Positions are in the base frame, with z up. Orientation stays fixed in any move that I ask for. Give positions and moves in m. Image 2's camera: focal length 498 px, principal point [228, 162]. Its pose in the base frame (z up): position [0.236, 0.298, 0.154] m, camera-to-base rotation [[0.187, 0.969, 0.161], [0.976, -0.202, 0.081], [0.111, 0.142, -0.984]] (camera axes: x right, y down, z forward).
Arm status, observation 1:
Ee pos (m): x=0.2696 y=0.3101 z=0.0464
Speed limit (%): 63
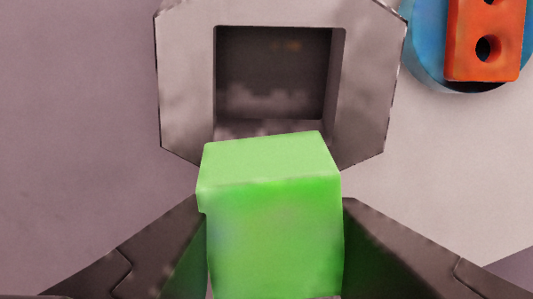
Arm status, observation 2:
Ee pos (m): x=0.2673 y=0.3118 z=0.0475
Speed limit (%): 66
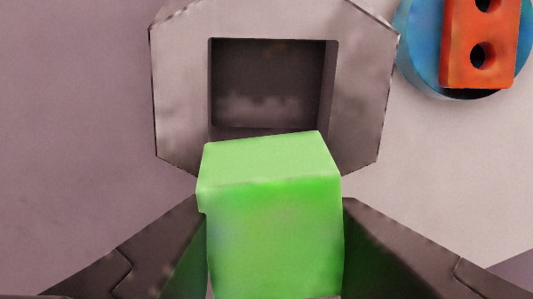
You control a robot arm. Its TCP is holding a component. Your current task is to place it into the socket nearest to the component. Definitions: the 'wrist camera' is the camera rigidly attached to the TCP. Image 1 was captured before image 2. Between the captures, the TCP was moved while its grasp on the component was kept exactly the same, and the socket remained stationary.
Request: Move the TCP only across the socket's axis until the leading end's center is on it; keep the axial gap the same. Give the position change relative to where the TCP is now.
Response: x=-0.0181 y=0.0030 z=0.0070
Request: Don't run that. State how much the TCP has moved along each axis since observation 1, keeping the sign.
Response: x=-0.0023 y=0.0017 z=0.0011
